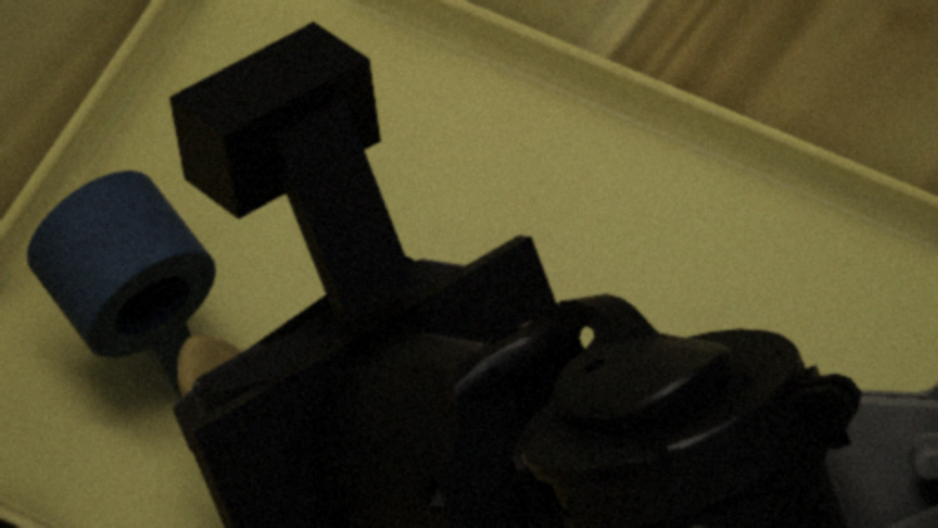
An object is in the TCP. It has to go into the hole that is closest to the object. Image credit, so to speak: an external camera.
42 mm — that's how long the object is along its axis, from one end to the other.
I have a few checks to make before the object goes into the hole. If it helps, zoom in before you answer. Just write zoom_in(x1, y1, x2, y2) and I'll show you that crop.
zoom_in(30, 220, 220, 410)
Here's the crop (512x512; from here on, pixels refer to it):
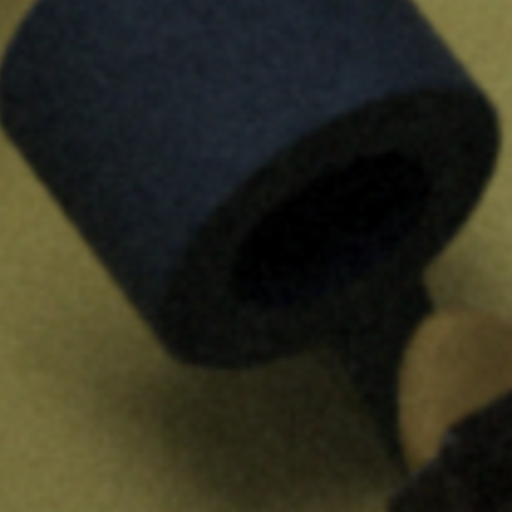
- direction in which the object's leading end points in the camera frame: [-0.52, -0.76, 0.40]
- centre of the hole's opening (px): (332, 230)
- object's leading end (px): (436, 316)

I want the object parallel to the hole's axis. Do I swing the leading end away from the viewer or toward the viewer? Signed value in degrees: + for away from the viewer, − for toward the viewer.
+1.3

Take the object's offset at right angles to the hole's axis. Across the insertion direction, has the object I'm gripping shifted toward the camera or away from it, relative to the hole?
It has shifted toward the camera.

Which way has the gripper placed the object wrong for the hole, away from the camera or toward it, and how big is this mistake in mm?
Toward the camera, 3.4 mm.
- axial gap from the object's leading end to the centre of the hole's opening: 16.6 mm
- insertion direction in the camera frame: [-0.58, -0.70, 0.41]
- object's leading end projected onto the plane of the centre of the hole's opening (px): (347, 199)
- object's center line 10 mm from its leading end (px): (484, 393)
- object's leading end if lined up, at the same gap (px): (421, 347)
